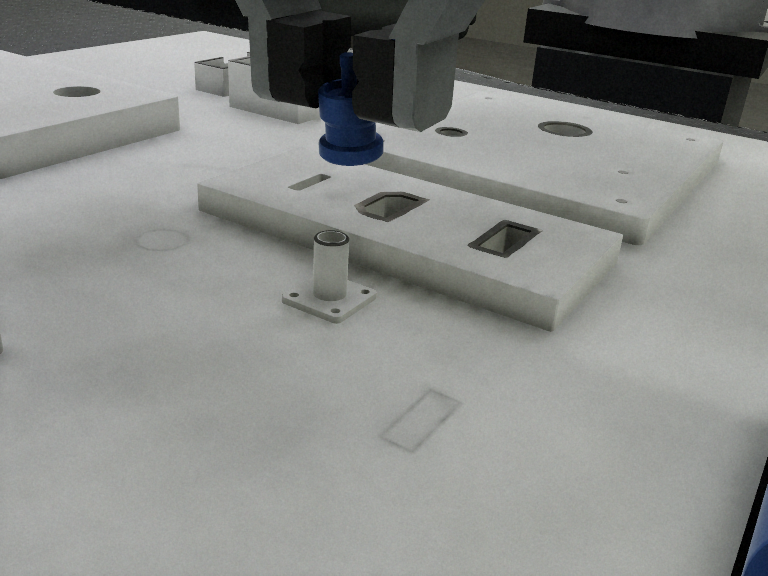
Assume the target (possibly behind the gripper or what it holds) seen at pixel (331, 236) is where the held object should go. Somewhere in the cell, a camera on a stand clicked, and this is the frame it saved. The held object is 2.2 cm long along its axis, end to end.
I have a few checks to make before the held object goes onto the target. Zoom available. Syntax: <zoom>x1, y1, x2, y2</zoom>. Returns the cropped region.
<zoom>180, 10, 460, 290</zoom>
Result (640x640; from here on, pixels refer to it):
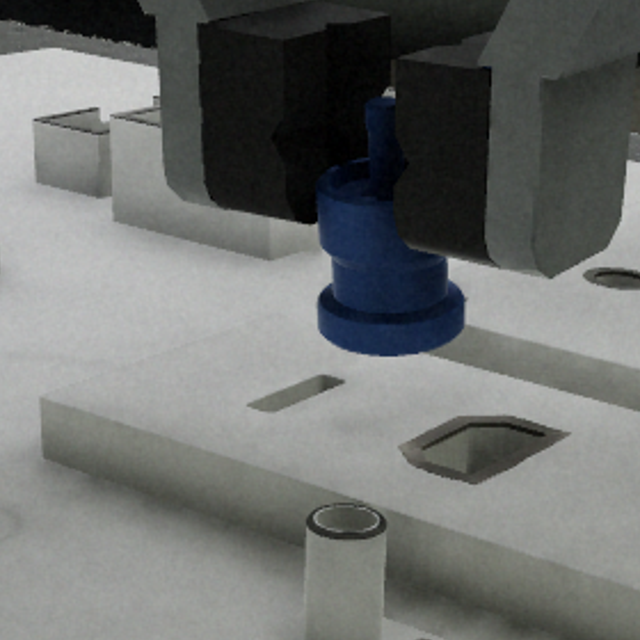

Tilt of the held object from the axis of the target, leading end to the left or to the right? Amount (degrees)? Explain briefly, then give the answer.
Leading end at x=391, y=327
20 mm back along its center line: x=385, y=125
If it were straight, that would be at x=400, y=120
The difference has a component of 15.0 px to the left
At about 10.79 px/mm, that's 15.0 / 10.79 = 1.4 mm
Its rear end leans asin(1.4 / 20) = 4° that way, so its leading end points to the right
Final answer: Right, 4°

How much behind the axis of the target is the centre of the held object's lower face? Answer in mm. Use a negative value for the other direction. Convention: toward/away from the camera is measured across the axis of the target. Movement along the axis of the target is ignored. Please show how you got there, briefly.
Leading end at x=391, y=327, target at x=346, y=518
Gap along the axis ≈ 20.2 mm
Pushed straight on, it lands at x=383, y=515
Its miss has a component of 4.6 px away from the viewer
Scale that way ≈ 3.91 px/mm
Offset = 4.6 / 3.91 = 1.2 mm
Final answer: 1.2

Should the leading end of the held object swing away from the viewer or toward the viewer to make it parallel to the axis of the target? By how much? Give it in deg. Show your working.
If it were straight, the held object would be seen about 72° from end-on
It's seen about 67° from end-on
Its rear end leans 72 - 67 = 5° toward the viewer, so its leading end points away from the viewer
Final answer: Toward, 5°

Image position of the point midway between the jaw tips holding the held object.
x=390, y=238

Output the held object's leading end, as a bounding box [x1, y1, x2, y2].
[317, 299, 464, 358]

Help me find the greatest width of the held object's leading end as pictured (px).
147 px

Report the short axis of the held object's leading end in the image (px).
59 px

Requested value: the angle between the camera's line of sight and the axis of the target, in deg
66°

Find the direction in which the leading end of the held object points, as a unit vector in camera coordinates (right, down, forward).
[0.01, 0.83, 0.55]

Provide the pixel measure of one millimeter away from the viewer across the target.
3.9

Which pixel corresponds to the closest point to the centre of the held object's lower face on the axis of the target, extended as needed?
x=352, y=329
